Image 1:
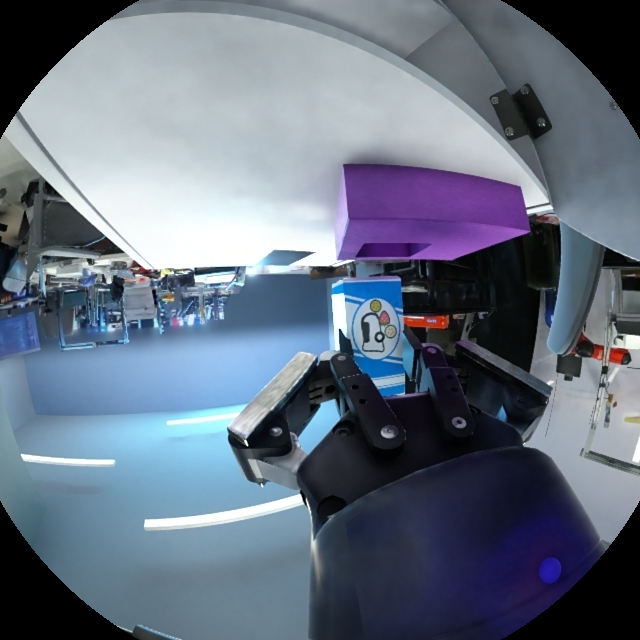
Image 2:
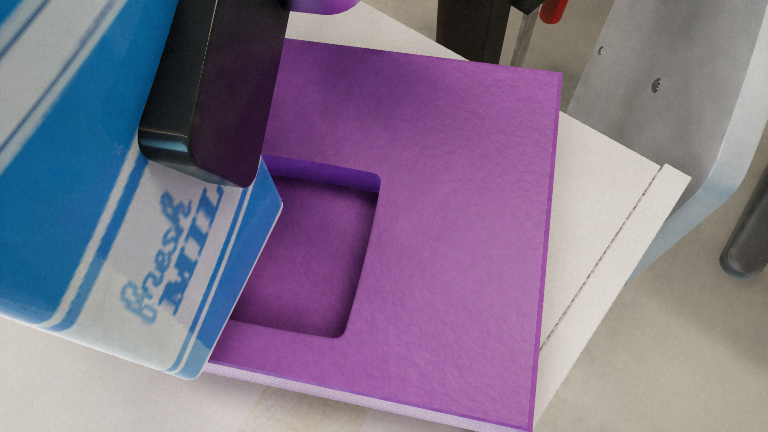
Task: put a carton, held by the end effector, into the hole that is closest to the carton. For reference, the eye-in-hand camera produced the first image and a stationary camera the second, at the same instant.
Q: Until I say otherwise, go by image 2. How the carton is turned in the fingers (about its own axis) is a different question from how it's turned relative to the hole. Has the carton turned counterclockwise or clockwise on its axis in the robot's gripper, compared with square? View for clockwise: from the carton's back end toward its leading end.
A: clockwise
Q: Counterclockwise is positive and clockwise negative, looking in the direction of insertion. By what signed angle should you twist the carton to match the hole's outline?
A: +8°
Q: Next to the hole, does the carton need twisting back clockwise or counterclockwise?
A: counterclockwise
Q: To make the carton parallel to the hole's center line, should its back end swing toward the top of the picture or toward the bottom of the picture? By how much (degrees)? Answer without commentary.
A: up, 1°
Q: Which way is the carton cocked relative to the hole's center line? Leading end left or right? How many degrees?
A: left, 1°
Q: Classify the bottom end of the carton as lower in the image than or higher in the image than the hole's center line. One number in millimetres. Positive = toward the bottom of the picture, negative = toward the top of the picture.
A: 11
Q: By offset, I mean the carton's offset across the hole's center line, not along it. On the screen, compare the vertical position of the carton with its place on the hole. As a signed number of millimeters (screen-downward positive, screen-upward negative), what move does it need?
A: -11 mm
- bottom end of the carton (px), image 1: (363, 279)
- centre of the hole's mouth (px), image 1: (390, 250)
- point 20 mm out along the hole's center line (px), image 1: (393, 281)
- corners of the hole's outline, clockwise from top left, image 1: (364, 242), (434, 243), (410, 257), (354, 257)
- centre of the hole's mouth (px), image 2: (280, 236)
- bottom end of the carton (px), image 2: (163, 257)
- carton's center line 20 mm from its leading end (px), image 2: (114, 216)
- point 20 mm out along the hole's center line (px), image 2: (258, 198)
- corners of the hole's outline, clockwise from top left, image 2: (227, 148), (385, 173), (344, 343), (165, 306)
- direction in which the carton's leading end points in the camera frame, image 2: [0.03, 0.42, 0.91]
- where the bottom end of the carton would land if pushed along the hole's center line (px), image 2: (193, 283)
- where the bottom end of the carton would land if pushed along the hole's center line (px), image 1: (362, 255)
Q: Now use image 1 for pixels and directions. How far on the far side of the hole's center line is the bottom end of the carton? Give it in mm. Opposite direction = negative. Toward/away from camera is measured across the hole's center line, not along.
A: 11
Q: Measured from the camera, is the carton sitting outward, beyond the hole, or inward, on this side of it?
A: Outward
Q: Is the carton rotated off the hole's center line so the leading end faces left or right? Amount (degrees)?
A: left, 1°
